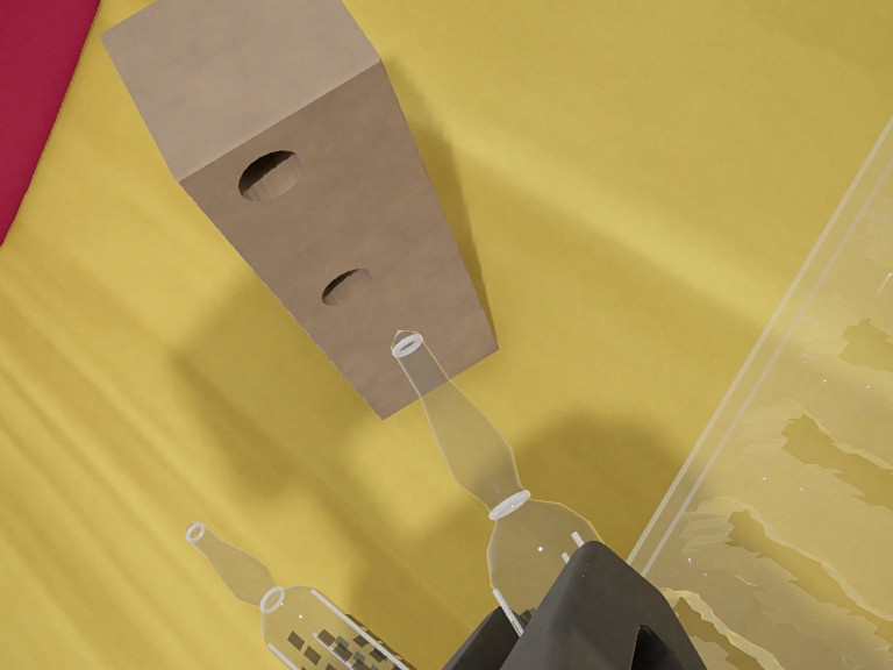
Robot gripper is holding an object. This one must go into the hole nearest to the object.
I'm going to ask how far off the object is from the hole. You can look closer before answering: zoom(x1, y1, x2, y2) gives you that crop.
zoom(230, 250, 500, 520)
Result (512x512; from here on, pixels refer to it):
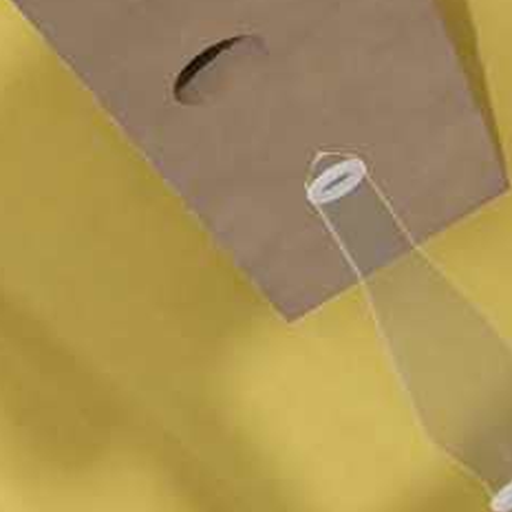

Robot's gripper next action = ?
Tilt the object's back end 4° toward the camera, pivoting on its leading end. Move the object 3.3 mm left and 2.3 mm toward the camera. Then push it straight in.

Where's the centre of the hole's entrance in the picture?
[222, 71]

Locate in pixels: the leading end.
[318, 152]

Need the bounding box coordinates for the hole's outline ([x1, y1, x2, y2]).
[173, 35, 270, 105]

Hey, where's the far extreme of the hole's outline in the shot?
[236, 93]

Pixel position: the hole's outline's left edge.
[175, 98]

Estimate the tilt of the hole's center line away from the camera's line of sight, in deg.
61°

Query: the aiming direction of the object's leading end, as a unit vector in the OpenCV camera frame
[-0.52, -0.78, 0.34]

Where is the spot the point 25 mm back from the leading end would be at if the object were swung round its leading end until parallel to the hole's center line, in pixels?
[471, 406]

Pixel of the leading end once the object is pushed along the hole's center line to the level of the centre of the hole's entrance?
[263, 62]
